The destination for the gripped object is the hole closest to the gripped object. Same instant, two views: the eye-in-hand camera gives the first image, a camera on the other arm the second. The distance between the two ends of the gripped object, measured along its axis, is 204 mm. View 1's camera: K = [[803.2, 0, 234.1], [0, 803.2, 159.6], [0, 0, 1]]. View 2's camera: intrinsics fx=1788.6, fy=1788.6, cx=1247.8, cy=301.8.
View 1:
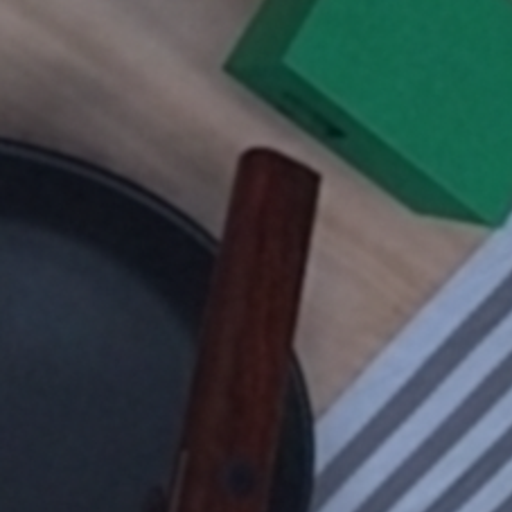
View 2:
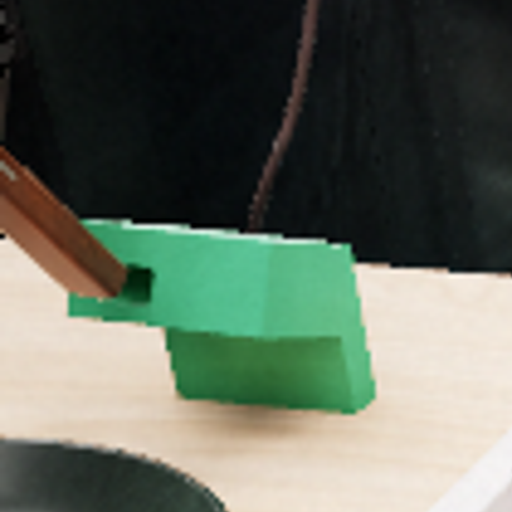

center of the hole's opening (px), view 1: [306, 114]
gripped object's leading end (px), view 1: [278, 164]
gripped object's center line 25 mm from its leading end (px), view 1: [257, 275]
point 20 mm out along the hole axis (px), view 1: [257, 197]
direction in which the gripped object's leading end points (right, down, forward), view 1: [0.18, -0.82, 0.55]
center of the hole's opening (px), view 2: [124, 284]
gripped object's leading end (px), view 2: [95, 281]
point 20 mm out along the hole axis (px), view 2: [75, 283]
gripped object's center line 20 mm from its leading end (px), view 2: [61, 248]
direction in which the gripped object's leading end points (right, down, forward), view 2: [-0.09, 0.45, 0.89]
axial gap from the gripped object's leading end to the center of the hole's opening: 12 mm
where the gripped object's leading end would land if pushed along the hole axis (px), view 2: [124, 282]
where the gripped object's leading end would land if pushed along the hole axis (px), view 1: [307, 114]
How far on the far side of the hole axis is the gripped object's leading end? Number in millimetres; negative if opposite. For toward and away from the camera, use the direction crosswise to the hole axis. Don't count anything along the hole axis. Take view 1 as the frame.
0
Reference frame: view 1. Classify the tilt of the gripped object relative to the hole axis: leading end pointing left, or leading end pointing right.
left
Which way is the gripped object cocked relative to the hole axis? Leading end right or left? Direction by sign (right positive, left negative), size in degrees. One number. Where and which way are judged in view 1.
-16
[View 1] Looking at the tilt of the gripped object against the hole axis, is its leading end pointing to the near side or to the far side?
far side
